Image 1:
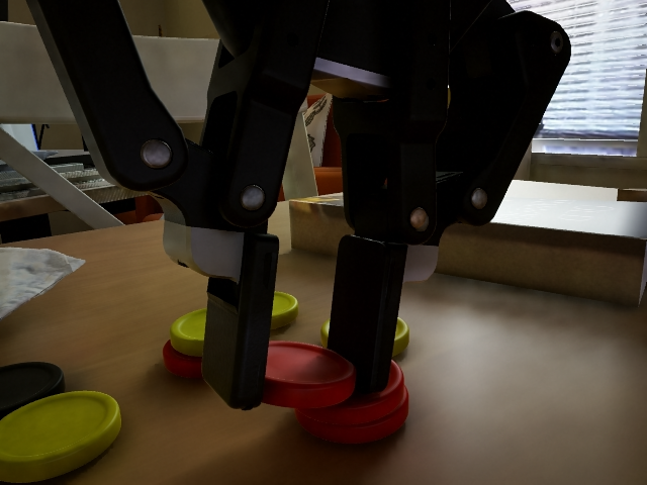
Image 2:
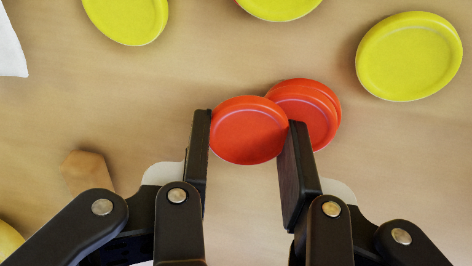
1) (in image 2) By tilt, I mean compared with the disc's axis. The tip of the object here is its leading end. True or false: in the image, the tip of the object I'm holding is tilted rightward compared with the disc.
False
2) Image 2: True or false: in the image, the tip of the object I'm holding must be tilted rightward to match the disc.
True
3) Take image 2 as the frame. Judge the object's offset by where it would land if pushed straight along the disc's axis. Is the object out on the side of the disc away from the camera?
Yes
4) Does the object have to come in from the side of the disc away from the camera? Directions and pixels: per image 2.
Yes
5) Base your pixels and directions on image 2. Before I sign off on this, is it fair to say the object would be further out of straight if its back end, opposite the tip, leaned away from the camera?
No
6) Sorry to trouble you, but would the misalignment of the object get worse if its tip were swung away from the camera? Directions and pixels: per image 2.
Yes
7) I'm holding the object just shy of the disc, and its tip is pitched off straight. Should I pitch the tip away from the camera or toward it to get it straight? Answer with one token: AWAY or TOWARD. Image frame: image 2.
TOWARD
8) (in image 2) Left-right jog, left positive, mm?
-18 mm
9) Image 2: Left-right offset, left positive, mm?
18 mm
